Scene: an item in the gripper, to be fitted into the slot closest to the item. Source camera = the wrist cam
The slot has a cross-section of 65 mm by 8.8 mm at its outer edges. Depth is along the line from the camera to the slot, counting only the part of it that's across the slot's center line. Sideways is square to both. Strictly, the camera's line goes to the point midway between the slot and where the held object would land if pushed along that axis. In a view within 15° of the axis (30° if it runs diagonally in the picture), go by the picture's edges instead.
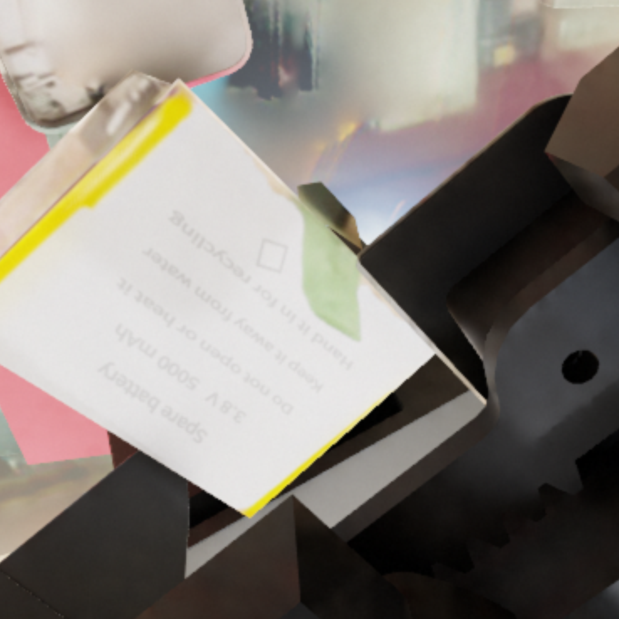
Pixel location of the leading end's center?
[343, 431]
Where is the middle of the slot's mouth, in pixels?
[288, 458]
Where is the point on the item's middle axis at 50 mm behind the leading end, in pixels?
[188, 309]
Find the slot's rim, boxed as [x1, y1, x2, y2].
[172, 386, 406, 535]
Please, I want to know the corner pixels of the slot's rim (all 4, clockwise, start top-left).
[172, 507], [390, 386], [406, 408], [179, 535]
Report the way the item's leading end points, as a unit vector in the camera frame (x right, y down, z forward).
[0.63, 0.59, 0.50]
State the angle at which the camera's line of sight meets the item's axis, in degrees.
49 deg
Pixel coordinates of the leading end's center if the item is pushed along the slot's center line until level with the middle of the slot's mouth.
[363, 469]
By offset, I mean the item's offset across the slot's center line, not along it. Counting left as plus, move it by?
14.7 mm
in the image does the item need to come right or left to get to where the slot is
left
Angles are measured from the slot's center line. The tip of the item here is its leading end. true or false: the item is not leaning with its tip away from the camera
true
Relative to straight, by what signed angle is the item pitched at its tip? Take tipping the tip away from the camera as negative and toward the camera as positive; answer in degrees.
+8°
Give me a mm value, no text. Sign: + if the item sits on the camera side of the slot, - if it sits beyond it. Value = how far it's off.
14.6
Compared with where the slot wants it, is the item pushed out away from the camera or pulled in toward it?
Pulled in
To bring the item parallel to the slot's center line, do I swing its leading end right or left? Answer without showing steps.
Left
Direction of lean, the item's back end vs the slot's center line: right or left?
Left
